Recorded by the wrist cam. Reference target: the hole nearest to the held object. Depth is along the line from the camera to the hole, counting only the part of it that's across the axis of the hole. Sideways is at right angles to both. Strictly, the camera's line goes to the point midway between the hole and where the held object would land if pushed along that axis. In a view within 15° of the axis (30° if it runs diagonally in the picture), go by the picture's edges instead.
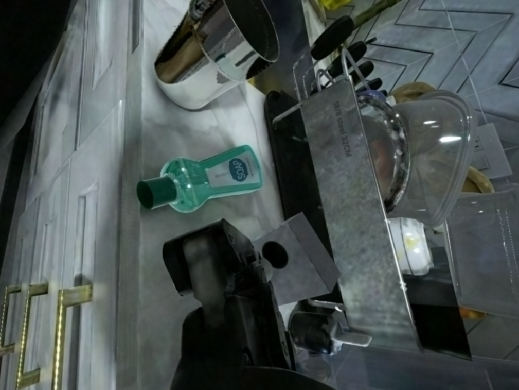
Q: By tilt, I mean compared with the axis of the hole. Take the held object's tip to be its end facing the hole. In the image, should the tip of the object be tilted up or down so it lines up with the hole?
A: down

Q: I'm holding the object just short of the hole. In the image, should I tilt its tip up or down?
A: Down

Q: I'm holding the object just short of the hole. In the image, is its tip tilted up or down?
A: Up

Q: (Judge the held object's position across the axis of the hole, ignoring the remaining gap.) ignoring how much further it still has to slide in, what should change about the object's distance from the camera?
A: make it closer

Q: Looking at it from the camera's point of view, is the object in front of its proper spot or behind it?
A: behind

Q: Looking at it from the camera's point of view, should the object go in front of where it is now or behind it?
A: front
